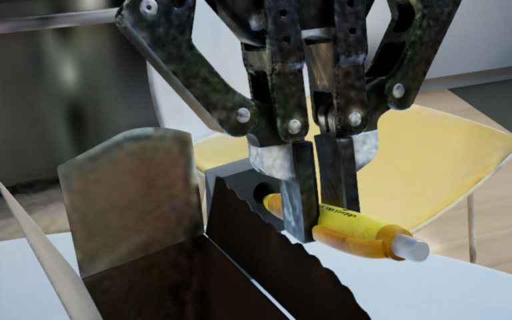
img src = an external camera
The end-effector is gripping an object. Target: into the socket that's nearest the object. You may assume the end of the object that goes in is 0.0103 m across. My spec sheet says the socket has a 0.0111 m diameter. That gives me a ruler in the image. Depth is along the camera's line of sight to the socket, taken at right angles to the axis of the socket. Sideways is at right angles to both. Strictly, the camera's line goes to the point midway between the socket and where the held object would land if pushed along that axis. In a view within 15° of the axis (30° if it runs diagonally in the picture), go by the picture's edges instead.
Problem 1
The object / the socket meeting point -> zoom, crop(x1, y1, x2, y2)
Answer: crop(240, 160, 340, 260)
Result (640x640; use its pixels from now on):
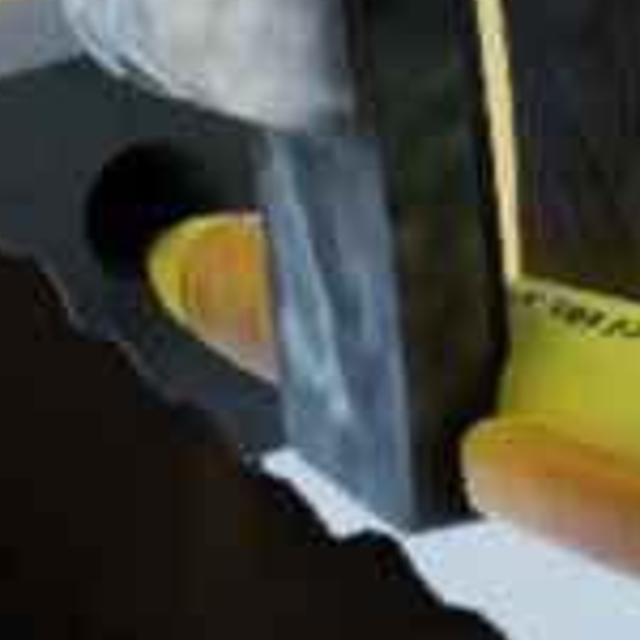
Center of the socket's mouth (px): (158, 216)
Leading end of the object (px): (179, 262)
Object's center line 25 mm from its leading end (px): (294, 300)
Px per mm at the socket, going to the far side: 12.9
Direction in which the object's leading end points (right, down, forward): [-0.30, -0.05, 0.95]
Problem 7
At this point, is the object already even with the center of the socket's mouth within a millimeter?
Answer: Yes
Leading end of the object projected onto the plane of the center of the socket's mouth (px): (177, 261)
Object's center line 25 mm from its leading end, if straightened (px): (288, 309)
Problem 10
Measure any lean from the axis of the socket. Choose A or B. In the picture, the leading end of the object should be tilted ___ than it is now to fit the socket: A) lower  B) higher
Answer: B
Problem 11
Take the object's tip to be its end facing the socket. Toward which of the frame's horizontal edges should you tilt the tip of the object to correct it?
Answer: Toward the top edge
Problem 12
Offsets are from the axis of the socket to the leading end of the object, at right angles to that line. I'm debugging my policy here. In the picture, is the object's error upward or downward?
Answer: Downward
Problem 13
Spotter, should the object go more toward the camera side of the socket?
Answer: Yes
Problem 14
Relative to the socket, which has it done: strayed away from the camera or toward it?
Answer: away
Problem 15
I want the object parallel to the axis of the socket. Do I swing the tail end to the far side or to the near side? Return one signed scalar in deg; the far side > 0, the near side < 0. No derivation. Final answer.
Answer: 0
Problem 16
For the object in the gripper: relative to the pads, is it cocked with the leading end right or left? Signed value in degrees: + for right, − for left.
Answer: 0
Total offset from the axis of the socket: 3.7 mm
